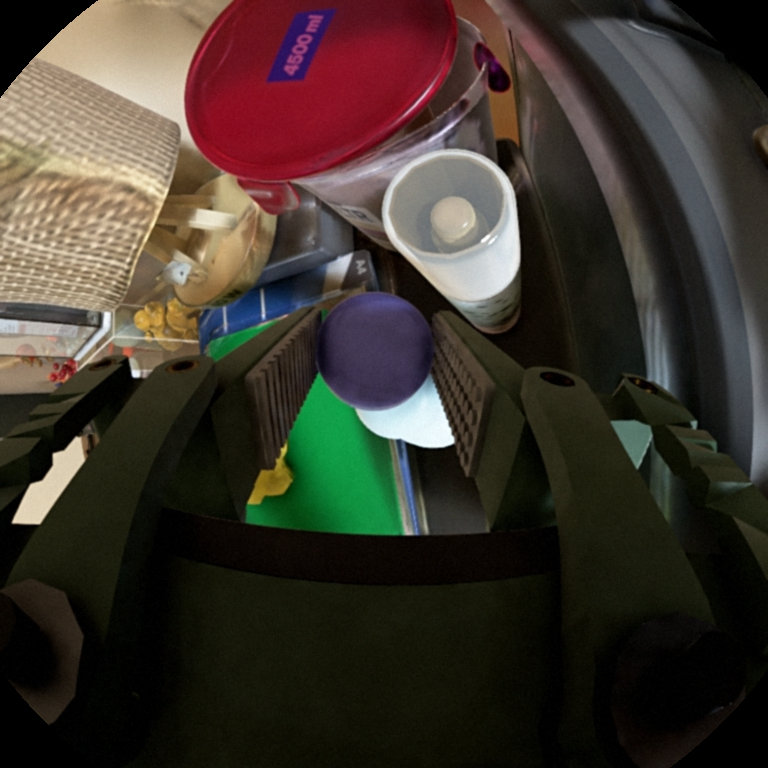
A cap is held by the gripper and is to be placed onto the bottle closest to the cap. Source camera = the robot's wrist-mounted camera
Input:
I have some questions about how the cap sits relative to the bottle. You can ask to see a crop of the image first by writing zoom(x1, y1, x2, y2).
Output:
zoom(230, 250, 480, 500)
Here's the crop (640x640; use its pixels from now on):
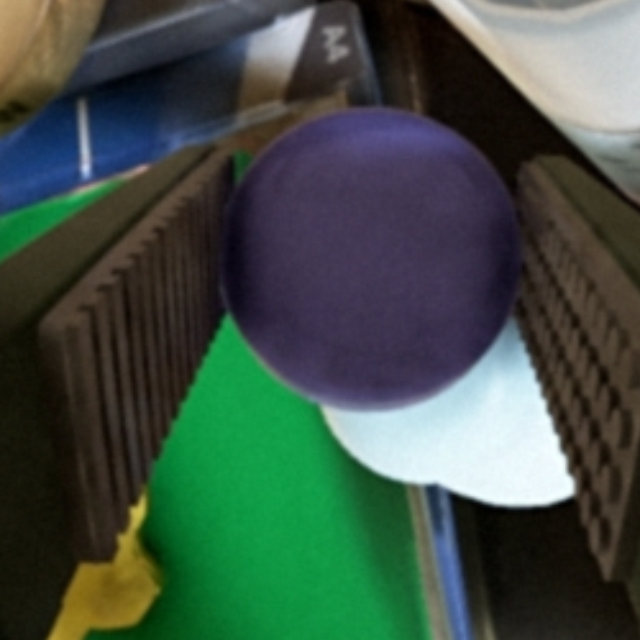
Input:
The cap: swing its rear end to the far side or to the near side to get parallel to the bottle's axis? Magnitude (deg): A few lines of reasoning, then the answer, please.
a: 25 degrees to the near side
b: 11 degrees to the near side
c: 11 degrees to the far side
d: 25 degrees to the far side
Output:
Leading end at x=369, y=272
10 mm back along its center line: x=370, y=254
If it were straight, that would be at x=339, y=269
The difference has a component of 27.8 px to the near side
At about 6.51 px/mm, that's 27.8 / 6.51 = 4.3 mm
Its rear end leans asin(4.3 / 10) = 25° that way, so its leading end points to the far side
Final answer: d
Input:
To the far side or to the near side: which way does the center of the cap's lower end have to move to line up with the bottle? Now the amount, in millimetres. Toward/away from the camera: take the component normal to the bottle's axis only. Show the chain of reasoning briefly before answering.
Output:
Leading end at x=369, y=272, bottle at x=416, y=366
Gap along the axis ≈ 10.9 mm
Pushed straight on, it lands at x=397, y=275
Its miss has a component of 15.9 px to the far side
Scale that way ≈ 5.76 px/mm
Offset = 15.9 / 5.76 = 2.8 mm
Final answer: near side, 2.8 mm
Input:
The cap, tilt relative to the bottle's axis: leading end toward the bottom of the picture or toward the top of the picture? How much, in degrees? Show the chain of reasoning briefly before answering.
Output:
Leading end at x=369, y=272
10 mm back along its center line: x=370, y=254
If it were straight, that would be at x=339, y=269
The difference has a component of 14.6 px toward the top of the picture
At about 7.19 px/mm, that's 14.6 / 7.19 = 2.0 mm
Its rear end leans asin(2.0 / 10) = 12° that way, so its leading end points toward the bottom of the picture
Final answer: down, 12 degrees
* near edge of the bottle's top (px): x=531, y=366
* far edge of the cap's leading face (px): x=230, y=264
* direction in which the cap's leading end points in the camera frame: [-0.04, 0.18, 0.98]
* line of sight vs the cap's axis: 15 degrees
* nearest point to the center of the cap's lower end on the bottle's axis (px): x=389, y=371
